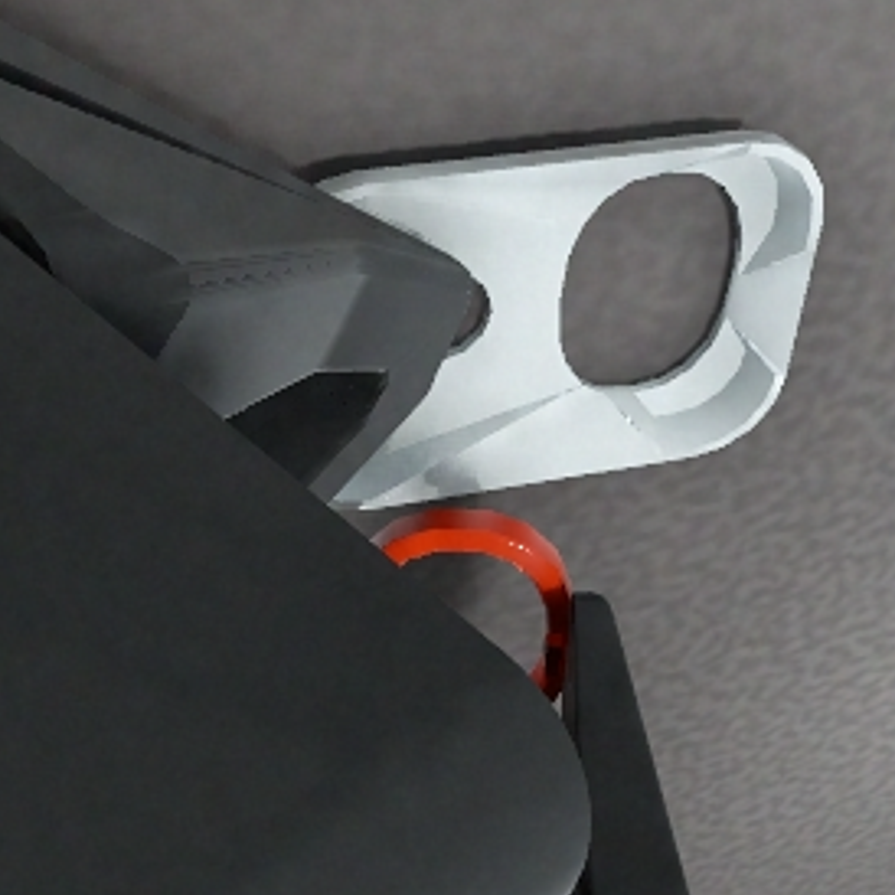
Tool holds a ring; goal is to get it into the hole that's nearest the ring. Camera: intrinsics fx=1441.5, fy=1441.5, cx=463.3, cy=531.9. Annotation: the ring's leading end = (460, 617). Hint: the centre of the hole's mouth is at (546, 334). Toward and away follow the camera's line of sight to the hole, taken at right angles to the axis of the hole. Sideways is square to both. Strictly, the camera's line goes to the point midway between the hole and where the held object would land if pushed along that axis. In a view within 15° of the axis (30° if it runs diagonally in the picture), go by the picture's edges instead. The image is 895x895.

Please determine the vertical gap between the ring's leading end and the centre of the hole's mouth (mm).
11.3 mm
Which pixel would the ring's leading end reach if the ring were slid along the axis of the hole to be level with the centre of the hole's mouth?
(429, 540)
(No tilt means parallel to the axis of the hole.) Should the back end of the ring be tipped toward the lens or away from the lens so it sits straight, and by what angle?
Away from the lens, 10°
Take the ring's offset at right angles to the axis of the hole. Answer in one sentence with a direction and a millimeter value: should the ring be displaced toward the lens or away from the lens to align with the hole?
It should be displaced 18.1 mm toward the lens.
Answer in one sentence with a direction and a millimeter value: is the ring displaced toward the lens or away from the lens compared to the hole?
It is displaced 18.1 mm away from the lens.
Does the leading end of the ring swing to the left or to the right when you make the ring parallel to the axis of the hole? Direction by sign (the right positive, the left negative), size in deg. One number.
-16
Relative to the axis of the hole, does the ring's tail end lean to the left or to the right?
Left
